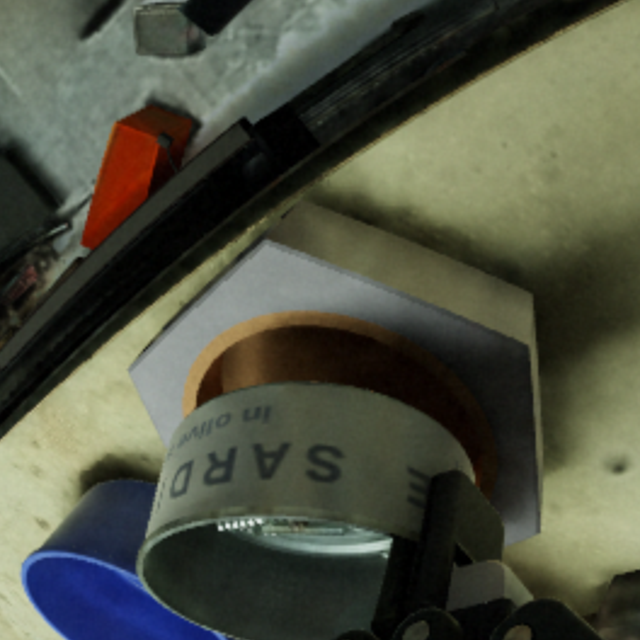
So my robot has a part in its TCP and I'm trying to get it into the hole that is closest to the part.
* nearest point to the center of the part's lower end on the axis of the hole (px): (321, 481)
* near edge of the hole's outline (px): (379, 339)
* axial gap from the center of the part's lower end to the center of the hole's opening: 11.0 mm
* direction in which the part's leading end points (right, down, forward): [0.03, -0.81, 0.58]
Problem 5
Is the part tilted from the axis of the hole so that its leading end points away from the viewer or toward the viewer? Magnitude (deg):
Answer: 8° toward
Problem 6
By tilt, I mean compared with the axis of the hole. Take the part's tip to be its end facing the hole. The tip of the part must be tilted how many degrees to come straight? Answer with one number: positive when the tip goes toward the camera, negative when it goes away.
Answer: -8°
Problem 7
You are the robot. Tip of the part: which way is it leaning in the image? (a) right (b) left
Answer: b
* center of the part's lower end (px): (319, 478)
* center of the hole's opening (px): (332, 453)
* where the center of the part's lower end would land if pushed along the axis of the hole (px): (330, 451)
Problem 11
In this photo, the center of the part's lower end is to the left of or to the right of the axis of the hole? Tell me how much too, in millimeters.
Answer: 0.7 mm left
